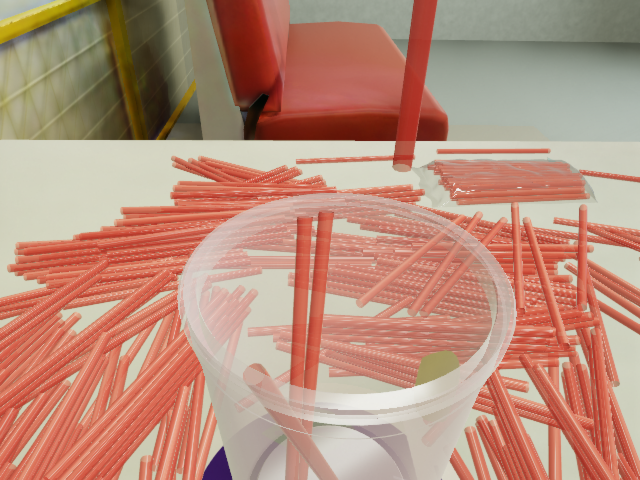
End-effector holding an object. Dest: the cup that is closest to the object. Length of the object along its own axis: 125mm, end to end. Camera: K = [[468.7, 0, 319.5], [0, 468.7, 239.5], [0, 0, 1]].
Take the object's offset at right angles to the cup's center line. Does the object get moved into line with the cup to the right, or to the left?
left

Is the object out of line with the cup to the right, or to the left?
right

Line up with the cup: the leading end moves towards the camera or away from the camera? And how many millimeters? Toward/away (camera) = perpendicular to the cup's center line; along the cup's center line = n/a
Towards, 20.5 mm

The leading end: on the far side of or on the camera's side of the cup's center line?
Far side

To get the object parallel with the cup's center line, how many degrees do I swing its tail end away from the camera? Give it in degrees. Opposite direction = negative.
0
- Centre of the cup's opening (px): [345, 271]
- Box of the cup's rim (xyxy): [195, 198, 498, 392]
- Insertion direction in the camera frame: [-0.02, 0.82, 0.57]
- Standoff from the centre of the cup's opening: 23.9 mm
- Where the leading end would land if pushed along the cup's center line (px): [392, 236]
